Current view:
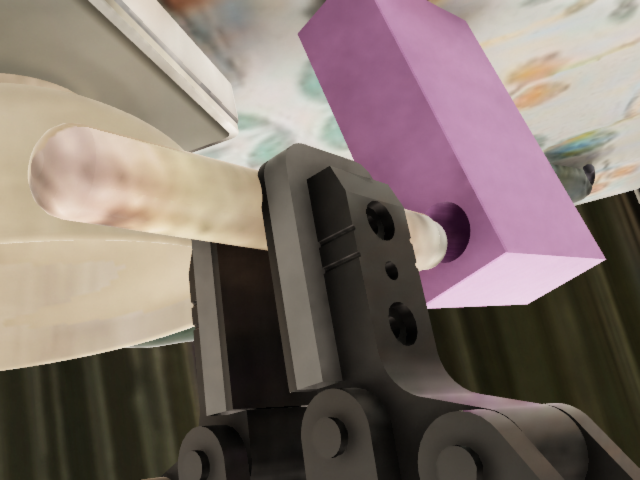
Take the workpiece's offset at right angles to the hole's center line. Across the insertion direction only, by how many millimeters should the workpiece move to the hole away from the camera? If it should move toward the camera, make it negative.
-2.1 mm

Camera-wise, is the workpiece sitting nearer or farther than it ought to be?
farther

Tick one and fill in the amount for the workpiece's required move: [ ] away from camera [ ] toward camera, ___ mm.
Toward camera, 2.1 mm

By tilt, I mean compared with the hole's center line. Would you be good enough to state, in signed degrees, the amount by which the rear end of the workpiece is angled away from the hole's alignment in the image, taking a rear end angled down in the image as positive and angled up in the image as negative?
-4°

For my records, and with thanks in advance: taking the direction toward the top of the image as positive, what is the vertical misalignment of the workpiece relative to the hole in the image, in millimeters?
-3.2 mm
